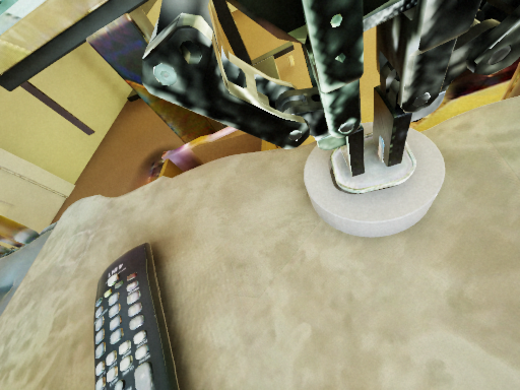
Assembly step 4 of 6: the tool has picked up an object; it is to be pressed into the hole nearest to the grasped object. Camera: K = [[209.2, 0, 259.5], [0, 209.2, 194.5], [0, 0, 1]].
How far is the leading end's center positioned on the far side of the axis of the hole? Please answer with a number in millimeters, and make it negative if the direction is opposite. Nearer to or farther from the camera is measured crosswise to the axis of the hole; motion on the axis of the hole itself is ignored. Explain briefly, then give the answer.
Leading end at (369, 162), hole at (365, 165)
Gap along the axis ≈ 8.9 mm
Pushed straight in, it lands at (368, 171)
Its miss has a component of 6.4 px to the near side
Scale that way ≈ 1.3 px/mm
Offset = 6.4 / 1.3 = 4.9 mm
Answer: -4.9

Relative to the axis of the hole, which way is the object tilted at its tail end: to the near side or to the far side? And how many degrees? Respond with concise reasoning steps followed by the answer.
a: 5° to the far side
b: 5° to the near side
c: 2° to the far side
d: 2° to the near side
If it were straight, the object would be seen about 38° from end-on
It's seen about 33° from end-on
Its tail end leans 38 - 33 = 5° to the near side, so its leading end points to the far side
Answer: b

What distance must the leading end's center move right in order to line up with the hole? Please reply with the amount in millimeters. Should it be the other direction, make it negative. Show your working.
Leading end at (369, 162), hole at (365, 165)
Gap along the axis ≈ 8.9 mm
Pushed straight in, it lands at (368, 171)
Its miss has a component of 3.6 px right
Scale that way ≈ 1.81 px/mm
Offset = 3.6 / 1.81 = 2.0 mm
Answer: -2.0
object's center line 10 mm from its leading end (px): (369, 152)
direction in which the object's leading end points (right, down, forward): [0.41, 0.42, 0.81]
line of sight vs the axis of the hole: 38°
